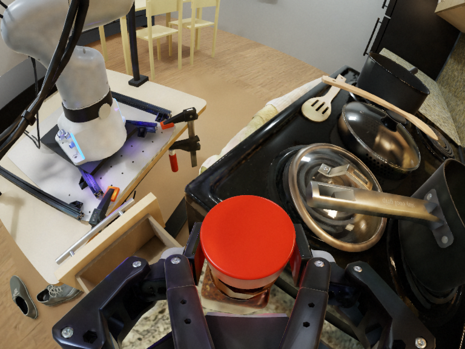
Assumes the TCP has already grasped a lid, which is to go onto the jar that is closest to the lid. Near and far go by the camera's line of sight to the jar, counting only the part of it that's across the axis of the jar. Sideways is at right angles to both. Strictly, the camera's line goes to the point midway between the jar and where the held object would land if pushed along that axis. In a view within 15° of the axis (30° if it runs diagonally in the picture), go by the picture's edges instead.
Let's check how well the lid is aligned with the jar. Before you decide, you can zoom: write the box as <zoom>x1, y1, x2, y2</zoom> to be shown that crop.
<zoom>160, 200, 290, 330</zoom>
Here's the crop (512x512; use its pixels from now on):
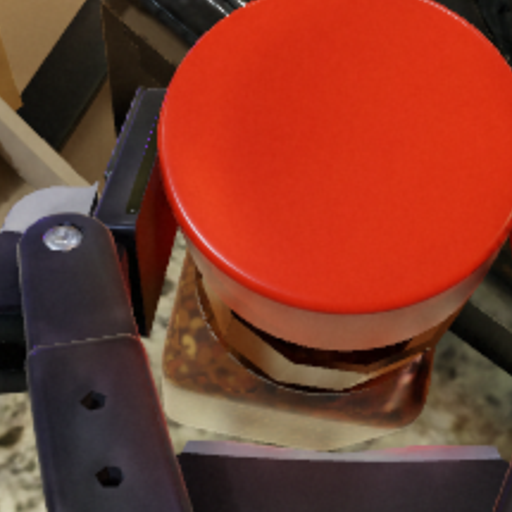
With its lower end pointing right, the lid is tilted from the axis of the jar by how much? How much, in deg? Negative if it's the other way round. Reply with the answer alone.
+8
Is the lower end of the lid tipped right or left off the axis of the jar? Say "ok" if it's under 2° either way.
Right
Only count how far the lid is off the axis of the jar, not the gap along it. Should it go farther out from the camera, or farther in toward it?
Farther in toward the camera, 3.3 mm.
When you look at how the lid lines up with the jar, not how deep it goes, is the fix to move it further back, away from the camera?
No
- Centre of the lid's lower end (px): [342, 199]
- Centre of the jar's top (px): [348, 238]
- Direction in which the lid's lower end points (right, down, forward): [0.04, 0.63, 0.77]
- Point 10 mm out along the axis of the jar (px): [359, 221]
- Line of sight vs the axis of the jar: 19°
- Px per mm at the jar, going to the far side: 5.3
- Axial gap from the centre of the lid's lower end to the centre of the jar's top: 6.5 mm
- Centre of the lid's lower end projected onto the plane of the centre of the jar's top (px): [336, 210]
